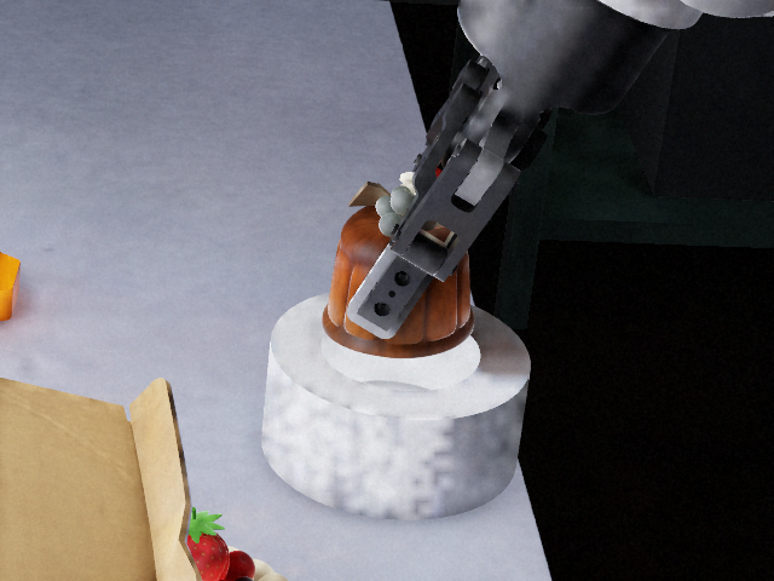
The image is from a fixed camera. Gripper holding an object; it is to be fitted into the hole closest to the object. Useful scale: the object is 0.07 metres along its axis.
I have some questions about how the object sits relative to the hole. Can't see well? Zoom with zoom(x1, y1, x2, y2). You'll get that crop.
zoom(210, 120, 530, 440)
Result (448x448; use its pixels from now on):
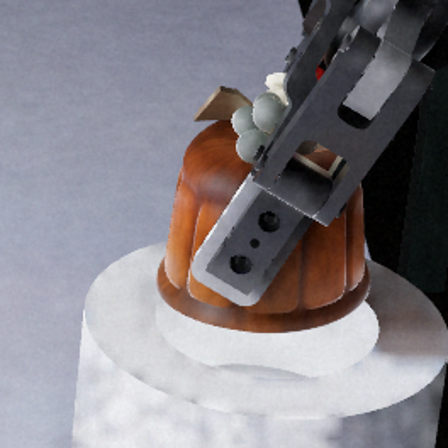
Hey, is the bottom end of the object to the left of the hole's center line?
Yes
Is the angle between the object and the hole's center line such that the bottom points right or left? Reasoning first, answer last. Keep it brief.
Bottom at [263, 286]
50 mm back along its center line: [270, 134]
If it were straight, that would be at [281, 137]
The difference has a component of 11.2 px left
At about 3.46 px/mm, that's 11.2 / 3.46 = 3.2 mm
Its top leans asin(3.2 / 50) = 4° that way, so its bottom points right
So: Right
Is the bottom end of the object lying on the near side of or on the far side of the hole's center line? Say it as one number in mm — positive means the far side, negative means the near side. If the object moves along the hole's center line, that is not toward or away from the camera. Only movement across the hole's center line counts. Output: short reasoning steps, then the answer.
Bottom at [263, 286], hole at [267, 320]
Gap along the axis ≈ 2.9 mm
Pushed straight in, it lands at [262, 294]
Its miss has a component of 25.7 px to the far side
Scale that way ≈ 1.68 px/mm
Offset = 25.7 / 1.68 = 15.3 mm
So: 15.3
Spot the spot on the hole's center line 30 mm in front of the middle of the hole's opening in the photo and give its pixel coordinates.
[278, 231]
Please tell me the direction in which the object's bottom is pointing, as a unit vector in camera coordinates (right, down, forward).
[-0.04, 0.89, 0.46]
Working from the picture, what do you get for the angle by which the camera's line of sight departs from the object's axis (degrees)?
62 degrees
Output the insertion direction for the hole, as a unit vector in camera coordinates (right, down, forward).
[-0.10, 0.87, 0.48]
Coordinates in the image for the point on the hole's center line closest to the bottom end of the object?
[268, 312]
